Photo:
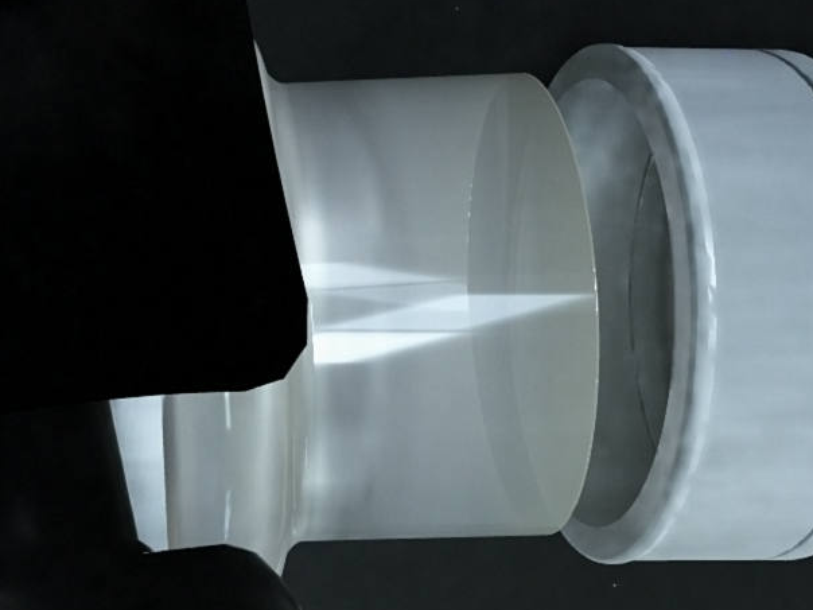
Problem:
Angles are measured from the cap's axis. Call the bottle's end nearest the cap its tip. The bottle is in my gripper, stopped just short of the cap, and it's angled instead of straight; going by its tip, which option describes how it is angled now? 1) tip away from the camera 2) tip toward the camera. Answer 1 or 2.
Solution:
2
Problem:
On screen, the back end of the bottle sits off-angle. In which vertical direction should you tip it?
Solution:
Up
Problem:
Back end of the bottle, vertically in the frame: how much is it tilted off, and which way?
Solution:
2°, down
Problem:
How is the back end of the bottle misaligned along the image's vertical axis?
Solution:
Tilted down
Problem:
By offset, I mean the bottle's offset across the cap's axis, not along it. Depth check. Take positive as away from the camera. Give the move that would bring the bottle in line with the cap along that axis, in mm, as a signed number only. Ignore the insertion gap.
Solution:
+3
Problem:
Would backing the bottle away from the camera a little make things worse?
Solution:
No
